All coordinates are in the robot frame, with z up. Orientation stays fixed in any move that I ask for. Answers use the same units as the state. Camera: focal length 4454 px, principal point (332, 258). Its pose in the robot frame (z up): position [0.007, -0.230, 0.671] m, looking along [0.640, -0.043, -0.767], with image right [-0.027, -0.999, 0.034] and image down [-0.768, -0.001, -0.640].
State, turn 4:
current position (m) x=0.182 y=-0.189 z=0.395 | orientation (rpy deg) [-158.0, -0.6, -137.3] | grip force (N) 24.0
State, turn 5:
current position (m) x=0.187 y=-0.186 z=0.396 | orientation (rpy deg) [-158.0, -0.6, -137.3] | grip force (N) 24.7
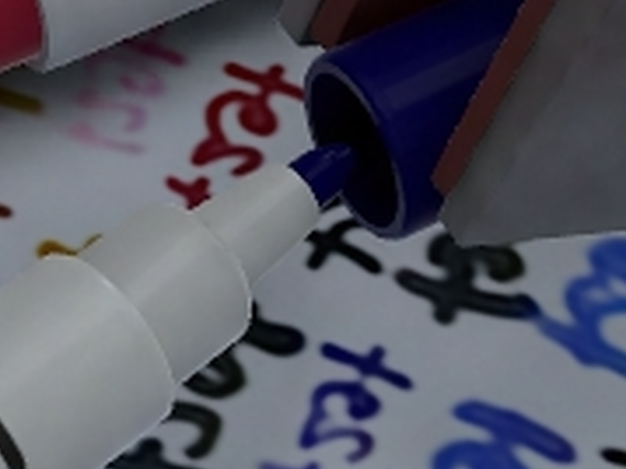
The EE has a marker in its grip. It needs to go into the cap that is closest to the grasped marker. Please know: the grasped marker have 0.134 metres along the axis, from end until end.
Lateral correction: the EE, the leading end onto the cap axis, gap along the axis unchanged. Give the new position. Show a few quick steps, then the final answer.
Now at x=0.187 y=-0.186 z=0.396
Move by x=0.001 y=0.000 z=-0.001
x: 0.187 + 0.001 = 0.188
y: -0.186 + 0.000 = -0.186
z: 0.396 - 0.001 = 0.395
=> x=0.188 y=-0.186 z=0.395
